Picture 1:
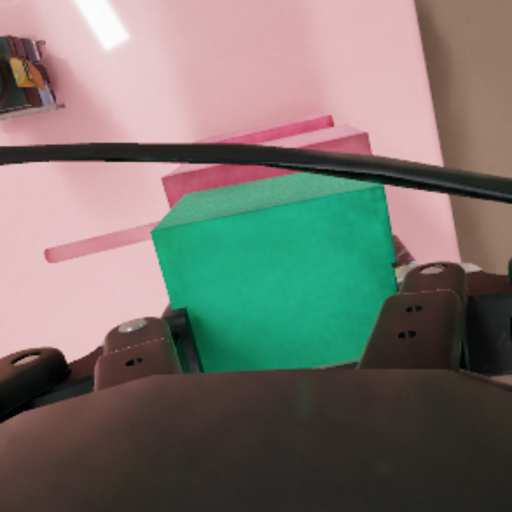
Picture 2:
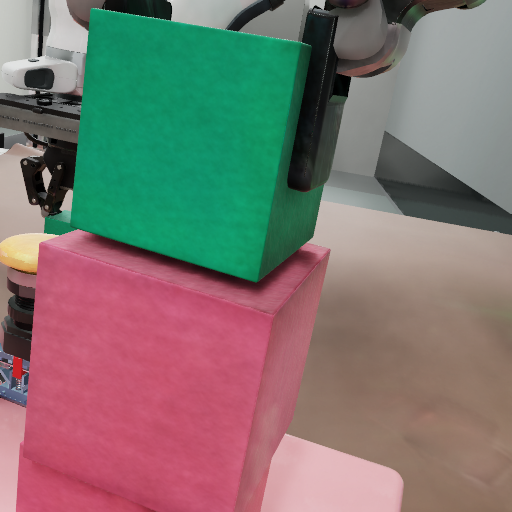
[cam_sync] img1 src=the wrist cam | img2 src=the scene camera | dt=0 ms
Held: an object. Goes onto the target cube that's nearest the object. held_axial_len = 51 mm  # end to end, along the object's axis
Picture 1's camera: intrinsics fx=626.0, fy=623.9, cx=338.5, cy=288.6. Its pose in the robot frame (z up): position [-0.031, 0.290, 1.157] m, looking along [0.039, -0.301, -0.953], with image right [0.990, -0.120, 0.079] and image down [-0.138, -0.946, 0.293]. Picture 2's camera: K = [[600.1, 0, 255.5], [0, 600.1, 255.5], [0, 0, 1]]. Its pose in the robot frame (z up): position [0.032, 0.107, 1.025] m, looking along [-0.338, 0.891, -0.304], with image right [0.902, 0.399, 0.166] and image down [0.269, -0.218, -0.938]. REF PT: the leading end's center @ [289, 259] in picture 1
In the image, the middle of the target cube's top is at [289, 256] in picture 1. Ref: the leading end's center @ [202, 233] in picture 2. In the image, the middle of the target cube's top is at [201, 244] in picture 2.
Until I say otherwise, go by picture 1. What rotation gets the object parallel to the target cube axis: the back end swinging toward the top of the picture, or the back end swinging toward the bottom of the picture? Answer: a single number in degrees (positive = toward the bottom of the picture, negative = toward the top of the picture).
-0.1

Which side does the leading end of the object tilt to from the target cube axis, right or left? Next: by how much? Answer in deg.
left, 0.6 degrees

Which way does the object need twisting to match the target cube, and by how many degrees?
Counterclockwise, 1.8°

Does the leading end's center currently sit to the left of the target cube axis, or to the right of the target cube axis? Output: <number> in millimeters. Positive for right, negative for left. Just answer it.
0
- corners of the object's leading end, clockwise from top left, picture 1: [184, 193], [358, 160], [384, 319], [224, 351]
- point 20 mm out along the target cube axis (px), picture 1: [289, 274]
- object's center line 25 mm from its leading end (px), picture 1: [290, 283]
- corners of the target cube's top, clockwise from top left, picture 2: [33, 242], [155, 201], [332, 246], [274, 312]
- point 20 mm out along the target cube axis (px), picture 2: [212, 171]
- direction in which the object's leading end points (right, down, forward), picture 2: [-0.17, 0.93, 0.31]
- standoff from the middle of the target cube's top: 3 mm
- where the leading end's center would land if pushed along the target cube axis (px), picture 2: [201, 244]
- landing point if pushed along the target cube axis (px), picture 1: [289, 256]

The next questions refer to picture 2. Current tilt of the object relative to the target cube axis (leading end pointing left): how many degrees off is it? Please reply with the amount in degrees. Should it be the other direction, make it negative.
0.5
